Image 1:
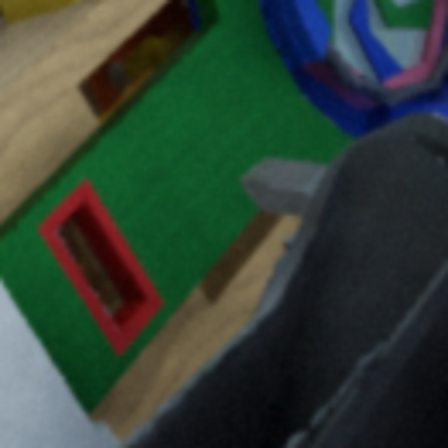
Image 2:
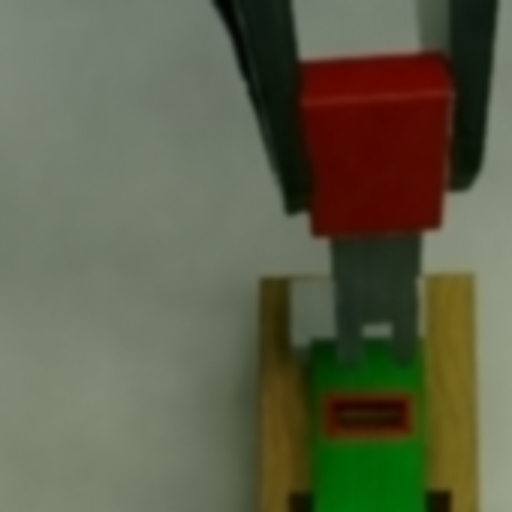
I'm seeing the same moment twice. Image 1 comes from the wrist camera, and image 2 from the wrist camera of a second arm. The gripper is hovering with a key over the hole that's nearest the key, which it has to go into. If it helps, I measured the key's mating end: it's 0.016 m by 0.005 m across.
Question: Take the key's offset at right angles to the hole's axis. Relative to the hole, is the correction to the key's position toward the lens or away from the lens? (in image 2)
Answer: Away from the lens
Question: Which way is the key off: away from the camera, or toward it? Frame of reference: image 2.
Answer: toward
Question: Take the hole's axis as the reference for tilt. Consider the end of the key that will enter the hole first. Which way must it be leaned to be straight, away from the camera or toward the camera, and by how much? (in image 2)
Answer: Away from the camera, 17°
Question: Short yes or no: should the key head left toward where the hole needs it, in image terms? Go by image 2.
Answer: Yes
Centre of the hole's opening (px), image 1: (102,266)
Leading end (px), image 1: (271,214)
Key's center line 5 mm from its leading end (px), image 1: (292,217)
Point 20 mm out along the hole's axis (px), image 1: (199,255)
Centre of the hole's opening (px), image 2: (368,415)
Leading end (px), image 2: (377,366)
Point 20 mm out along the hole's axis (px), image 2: (367,374)
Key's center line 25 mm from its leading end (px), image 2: (375,253)
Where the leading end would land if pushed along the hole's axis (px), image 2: (377,433)
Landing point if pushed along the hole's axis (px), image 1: (113,235)
